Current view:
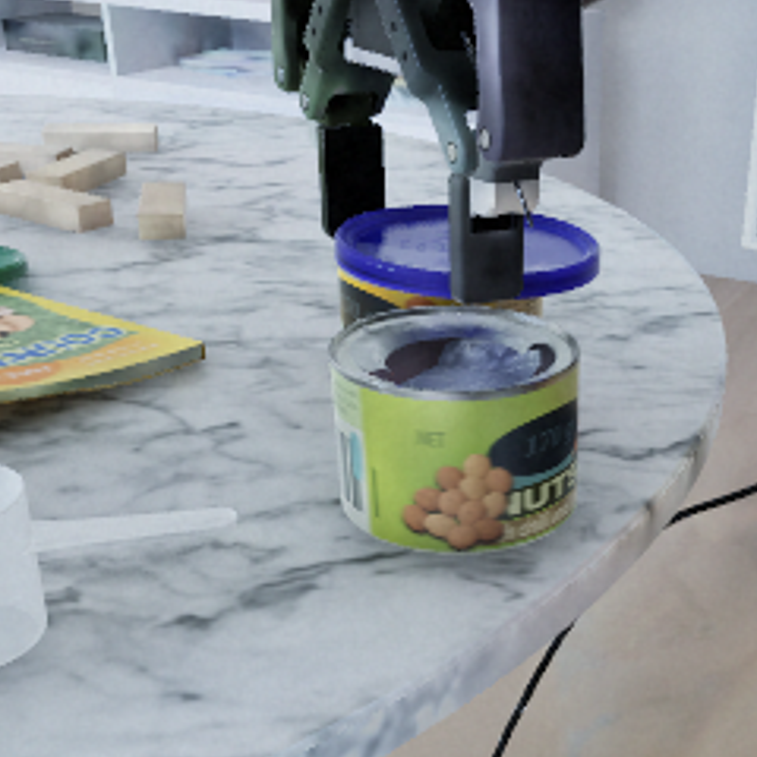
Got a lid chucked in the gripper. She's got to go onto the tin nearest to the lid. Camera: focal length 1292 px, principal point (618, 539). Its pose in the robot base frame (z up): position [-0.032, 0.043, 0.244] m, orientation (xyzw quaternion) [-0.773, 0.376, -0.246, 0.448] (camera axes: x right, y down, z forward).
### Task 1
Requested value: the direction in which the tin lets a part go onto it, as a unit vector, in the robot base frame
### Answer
[0.00, 0.00, -1.00]
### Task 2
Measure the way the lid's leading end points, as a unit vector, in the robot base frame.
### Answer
[-0.03, 0.02, -1.00]
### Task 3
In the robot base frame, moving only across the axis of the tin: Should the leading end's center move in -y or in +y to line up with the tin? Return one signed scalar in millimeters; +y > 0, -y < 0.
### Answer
3
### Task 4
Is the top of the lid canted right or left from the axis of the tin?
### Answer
right
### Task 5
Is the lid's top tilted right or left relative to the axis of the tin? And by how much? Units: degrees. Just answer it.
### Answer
right, 2°
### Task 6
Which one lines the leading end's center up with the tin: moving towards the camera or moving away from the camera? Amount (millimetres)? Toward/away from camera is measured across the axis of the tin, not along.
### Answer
Can't tell exactly from this view: probably between 6 mm towards and 8 mm away. A closer look or another angle would help.
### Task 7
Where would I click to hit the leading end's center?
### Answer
(469, 259)
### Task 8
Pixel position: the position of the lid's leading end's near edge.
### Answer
(470, 300)
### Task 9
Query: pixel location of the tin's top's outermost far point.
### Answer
(455, 304)
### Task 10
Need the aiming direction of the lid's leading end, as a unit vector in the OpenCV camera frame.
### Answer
[-0.08, 0.88, 0.47]
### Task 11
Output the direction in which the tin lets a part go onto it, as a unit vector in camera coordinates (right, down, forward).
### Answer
[-0.04, 0.88, 0.48]
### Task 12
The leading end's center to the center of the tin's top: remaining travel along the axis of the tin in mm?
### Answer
30 mm
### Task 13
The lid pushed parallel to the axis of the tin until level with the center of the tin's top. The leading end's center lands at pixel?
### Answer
(470, 344)
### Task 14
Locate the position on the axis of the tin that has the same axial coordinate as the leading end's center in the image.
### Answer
(454, 260)
